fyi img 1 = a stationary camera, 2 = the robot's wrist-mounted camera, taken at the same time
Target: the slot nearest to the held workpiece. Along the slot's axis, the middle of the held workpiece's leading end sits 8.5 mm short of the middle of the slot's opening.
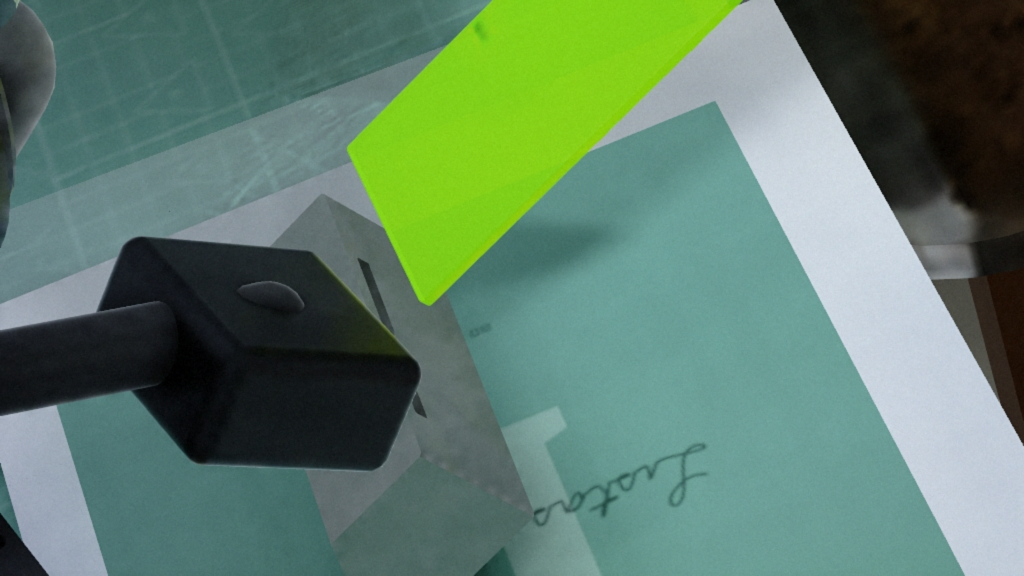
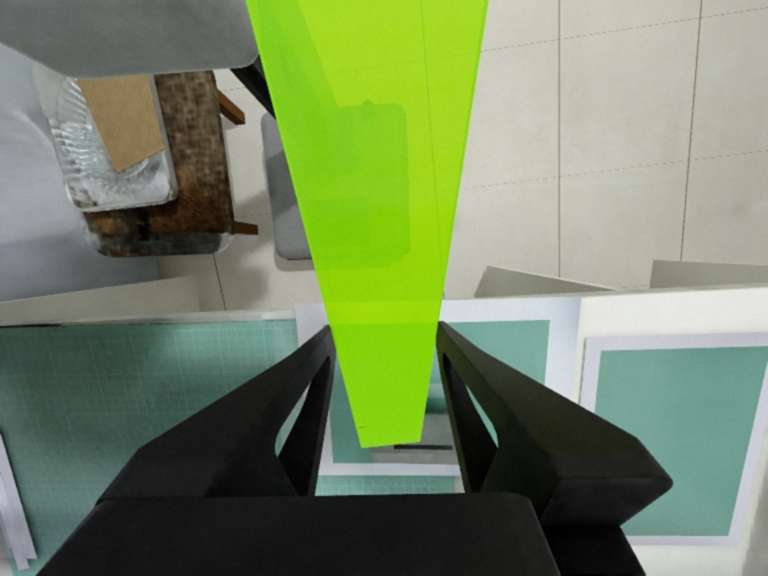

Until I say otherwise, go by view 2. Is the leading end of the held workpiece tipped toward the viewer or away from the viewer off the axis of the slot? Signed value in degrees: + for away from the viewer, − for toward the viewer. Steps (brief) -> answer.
Leading end at [390, 443]
50 mm back along its center line: [389, 417]
If it were straight, that would be at [389, 418]
The difference has a component of 1.1 px away from the viewer
At about 1.47 px/mm, that's 1.1 / 1.47 = 0.7 mm
Its rear end leans asin(0.7 / 50) = 1° that way, so its leading end points toward the viewer
=> -1
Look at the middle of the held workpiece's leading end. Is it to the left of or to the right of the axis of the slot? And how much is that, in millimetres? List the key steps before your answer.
Leading end at [390, 443], slot at [422, 447]
Gap along the axis ≈ 8.5 mm
Pushed straight in, it lands at [390, 446]
Its miss has a component of 32.0 px to the left
Scale that way ≈ 1.17 px/mm
Offset = 32.0 / 1.17 = 27.4 mm
=> 27.4 mm left
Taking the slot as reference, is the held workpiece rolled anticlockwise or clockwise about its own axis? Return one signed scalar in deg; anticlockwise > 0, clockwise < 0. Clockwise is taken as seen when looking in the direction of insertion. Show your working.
Across its leading end, its midline runs from [361, 446] to [419, 440]
Matched to the slot, that would run from [361, 442] to [419, 443]
So it's rolled about 6° anticlockwise
=> 6
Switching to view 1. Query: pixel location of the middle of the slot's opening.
[391, 336]
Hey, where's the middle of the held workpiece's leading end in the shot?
[385, 226]
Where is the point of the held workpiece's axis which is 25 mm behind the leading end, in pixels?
[465, 146]
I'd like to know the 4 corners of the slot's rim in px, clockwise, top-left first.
[356, 256], [368, 263], [427, 418], [415, 412]
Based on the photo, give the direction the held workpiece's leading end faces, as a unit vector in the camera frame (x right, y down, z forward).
[-0.68, 0.66, 0.32]
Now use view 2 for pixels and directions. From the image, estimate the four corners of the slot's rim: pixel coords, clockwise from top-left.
[393, 444], [452, 445], [452, 450], [393, 448]
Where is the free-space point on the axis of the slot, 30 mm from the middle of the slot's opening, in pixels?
[425, 433]
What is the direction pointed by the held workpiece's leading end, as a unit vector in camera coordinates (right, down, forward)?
[0.03, 0.77, 0.63]
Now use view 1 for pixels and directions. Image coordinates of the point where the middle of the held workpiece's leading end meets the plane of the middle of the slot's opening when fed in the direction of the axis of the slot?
[359, 253]
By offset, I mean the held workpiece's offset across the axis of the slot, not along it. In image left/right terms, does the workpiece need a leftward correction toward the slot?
No
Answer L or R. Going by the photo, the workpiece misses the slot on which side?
L
